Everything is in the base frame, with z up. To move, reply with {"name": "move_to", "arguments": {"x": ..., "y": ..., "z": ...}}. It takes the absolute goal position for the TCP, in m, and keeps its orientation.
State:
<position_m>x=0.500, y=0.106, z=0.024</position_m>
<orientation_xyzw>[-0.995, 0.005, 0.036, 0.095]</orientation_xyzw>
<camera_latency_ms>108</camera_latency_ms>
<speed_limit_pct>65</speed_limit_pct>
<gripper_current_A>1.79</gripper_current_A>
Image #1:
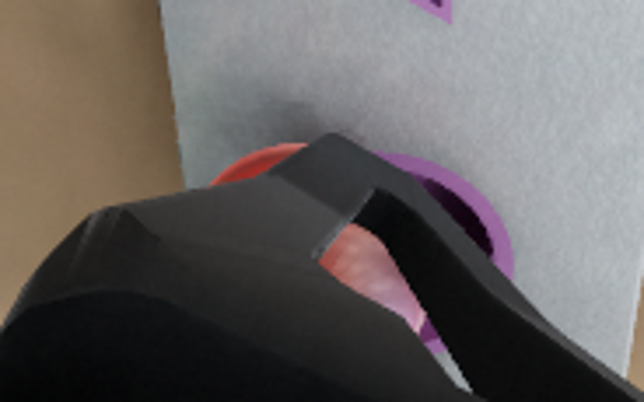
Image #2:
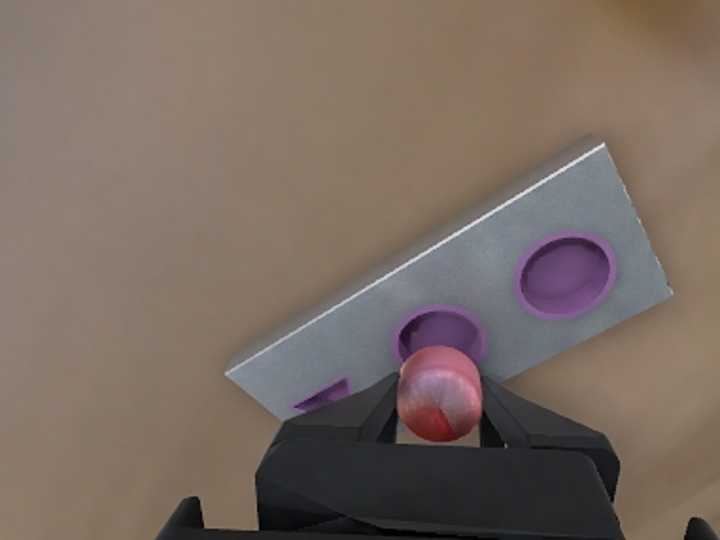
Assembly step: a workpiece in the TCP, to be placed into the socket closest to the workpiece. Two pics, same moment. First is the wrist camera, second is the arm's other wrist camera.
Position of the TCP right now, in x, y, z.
x=0.500, y=0.106, z=0.024

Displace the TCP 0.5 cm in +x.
{"name": "move_to", "arguments": {"x": 0.505, "y": 0.106, "z": 0.024}}

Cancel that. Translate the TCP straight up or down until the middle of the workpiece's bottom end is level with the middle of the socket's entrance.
{"name": "move_to", "arguments": {"x": 0.500, "y": 0.106, "z": 0.017}}

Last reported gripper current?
1.79 A
